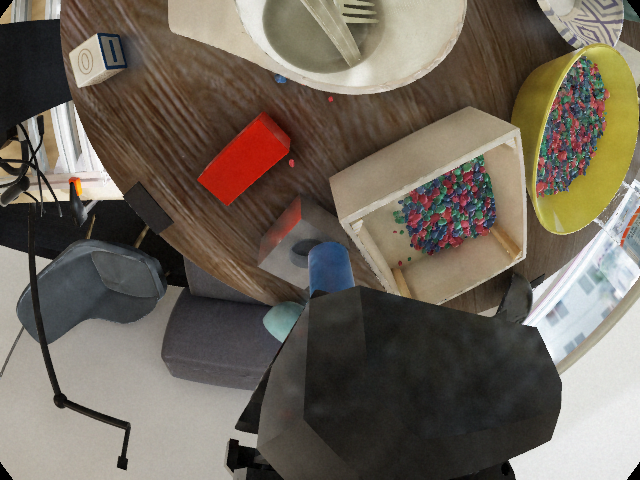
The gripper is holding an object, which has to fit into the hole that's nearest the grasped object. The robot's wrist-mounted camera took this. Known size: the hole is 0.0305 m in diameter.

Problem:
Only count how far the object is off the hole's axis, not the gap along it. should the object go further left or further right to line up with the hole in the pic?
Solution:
further left

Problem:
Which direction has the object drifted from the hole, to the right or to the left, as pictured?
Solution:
It has drifted to the right.

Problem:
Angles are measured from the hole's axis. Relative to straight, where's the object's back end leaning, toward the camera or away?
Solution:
It's leaning away from the camera.

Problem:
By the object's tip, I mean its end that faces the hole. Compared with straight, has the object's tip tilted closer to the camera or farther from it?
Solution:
Closer to the camera.

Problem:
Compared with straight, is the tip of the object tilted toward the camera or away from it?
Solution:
The tip is tilted 3° toward the camera.

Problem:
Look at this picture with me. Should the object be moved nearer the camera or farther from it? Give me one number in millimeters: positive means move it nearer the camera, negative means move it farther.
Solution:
-4.5 mm

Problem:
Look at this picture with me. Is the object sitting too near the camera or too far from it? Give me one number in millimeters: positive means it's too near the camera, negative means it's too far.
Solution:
+4.5 mm

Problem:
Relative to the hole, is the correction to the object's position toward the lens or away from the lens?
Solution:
Away from the lens
